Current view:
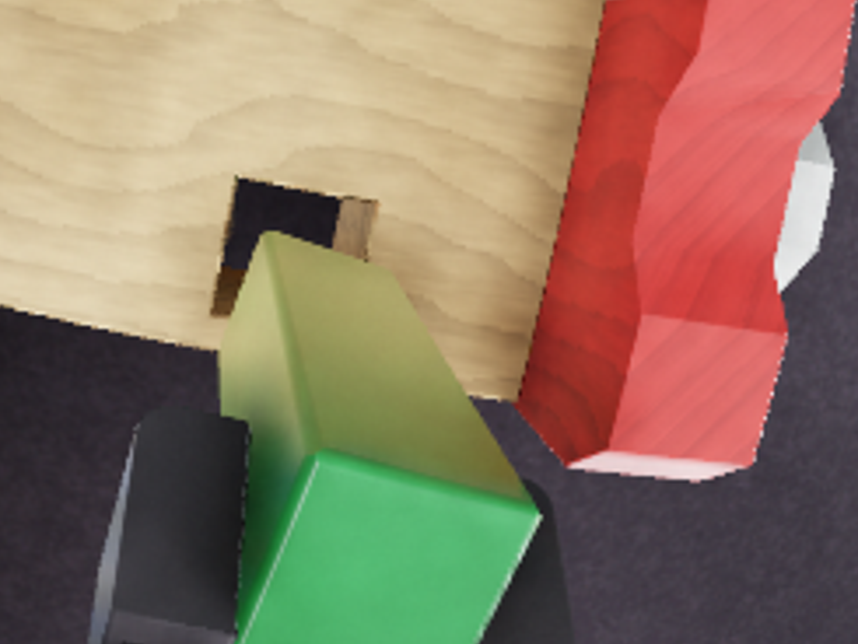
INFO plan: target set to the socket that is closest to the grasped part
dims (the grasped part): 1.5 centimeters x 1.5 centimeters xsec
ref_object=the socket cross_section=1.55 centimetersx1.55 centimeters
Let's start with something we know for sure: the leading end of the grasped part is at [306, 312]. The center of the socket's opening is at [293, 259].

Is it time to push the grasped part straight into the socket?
Not yet. Tilt the grasped part's tail end 5° toward the top of the picture, pivoting on its leading end. Turn it 8° anticlockwise, as seen from its tail end. Move the grasped part 1 mm to the left and 5 mm toward the top of the picture. Then push it straight in.
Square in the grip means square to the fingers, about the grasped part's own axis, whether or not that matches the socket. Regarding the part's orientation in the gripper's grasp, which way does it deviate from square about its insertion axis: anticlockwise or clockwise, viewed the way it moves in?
Clockwise
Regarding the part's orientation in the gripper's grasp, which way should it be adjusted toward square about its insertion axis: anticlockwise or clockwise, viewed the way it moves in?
Anticlockwise
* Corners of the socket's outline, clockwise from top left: [238, 176], [377, 204], [348, 339], [210, 313]
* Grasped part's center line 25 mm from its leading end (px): [332, 403]
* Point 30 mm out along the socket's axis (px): [315, 323]
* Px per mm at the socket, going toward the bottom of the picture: 9.0
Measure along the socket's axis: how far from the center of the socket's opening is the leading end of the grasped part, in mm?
Can't tell exactly when looking along the axis: probably 0 to 10 mm. A side view would help.
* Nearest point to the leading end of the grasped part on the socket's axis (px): [296, 267]
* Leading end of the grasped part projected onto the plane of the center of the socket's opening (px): [302, 302]
